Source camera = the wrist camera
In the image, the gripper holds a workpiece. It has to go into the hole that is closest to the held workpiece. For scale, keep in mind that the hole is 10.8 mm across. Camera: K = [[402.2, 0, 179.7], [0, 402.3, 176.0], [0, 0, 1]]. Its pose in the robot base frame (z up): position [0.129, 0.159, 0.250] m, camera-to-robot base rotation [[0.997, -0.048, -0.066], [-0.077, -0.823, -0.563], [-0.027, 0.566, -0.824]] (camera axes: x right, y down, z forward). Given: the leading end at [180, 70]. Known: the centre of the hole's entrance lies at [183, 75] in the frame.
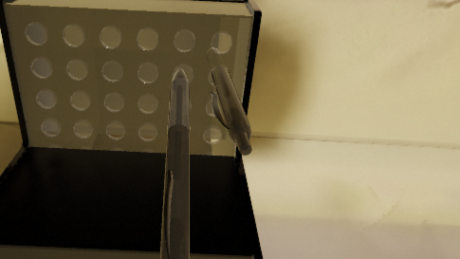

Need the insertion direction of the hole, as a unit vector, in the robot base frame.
[0.00, 0.00, -1.00]
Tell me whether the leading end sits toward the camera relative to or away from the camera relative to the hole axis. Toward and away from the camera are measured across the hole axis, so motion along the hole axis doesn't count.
Toward
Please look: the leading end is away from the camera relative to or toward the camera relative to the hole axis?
Toward
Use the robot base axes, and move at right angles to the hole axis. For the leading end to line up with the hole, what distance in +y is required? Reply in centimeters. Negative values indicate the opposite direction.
-0.41
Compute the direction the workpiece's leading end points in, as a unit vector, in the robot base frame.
[0.01, 0.20, -0.98]
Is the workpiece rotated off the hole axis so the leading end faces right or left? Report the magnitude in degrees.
Left, 1 degree
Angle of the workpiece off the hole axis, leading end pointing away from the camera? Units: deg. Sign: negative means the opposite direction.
-12
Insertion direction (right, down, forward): [0.03, -0.57, 0.82]
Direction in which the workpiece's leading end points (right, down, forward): [0.02, -0.72, 0.69]
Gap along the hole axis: 0.26 cm
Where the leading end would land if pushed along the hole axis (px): [180, 68]
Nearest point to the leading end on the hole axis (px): [182, 77]
